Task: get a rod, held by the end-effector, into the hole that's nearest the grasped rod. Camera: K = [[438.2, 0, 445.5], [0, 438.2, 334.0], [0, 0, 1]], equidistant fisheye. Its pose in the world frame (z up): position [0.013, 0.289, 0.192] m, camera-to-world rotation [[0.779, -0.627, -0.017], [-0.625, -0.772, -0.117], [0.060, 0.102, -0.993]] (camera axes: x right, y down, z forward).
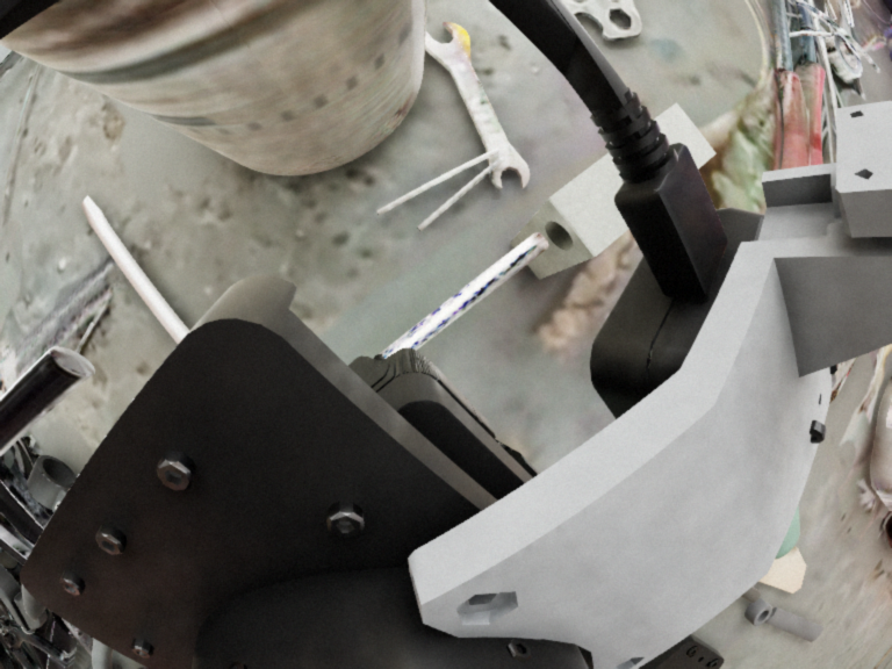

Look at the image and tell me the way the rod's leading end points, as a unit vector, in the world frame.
[0.99, -0.01, 0.10]

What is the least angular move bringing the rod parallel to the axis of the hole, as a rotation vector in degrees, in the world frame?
[0, 6, 0]

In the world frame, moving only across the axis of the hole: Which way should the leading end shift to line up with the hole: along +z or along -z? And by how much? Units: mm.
1 mm +z

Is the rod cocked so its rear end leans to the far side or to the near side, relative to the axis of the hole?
Far side

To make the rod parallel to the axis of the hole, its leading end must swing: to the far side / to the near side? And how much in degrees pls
6° to the far side
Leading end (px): (542, 239)
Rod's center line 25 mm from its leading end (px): (479, 288)
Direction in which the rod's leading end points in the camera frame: [0.79, -0.61, -0.12]
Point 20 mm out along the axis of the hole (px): (510, 275)
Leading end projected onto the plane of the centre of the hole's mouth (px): (553, 231)
